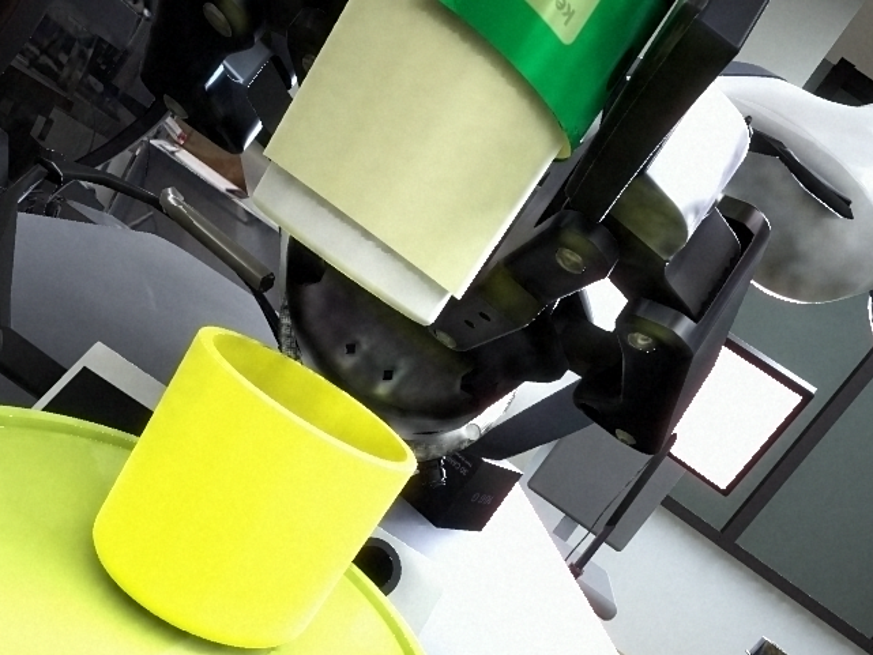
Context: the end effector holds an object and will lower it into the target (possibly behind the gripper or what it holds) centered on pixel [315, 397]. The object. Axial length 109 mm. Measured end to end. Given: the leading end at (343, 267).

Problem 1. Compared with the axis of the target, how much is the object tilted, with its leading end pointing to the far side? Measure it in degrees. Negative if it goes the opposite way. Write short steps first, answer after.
If it were straight, the object would be seen about 88° from end-on
It's seen about 88° from end-on
Its tail end leans 88 - 88 = 0°
Answer: 0

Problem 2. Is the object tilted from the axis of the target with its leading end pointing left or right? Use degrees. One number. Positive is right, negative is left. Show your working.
Leading end at (343, 267)
30 mm back along its center line: (490, 28)
If it were straight, that would be at (487, 27)
The difference has a component of 3.3 px right
At about 9.73 px/mm, that's 3.3 / 9.73 = 0.3 mm
Its tail end leans asin(0.3 / 30) = 1° that way, so its leading end points left
Answer: -1

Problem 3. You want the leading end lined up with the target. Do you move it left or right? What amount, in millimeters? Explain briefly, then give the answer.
Leading end at (343, 267), target at (315, 397)
Gap along the axis ≈ 15.1 mm
Pushed straight in, it lands at (279, 373)
Its miss has a component of 43.6 px left
Scale that way ≈ 8.31 px/mm
Offset = 43.6 / 8.31 = 5.2 mm
Answer: Right, 5.2 mm
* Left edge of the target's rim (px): (214, 334)
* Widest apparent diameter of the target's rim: 229 px
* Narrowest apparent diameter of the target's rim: 44 px
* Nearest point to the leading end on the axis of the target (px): (380, 293)
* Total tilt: 1°
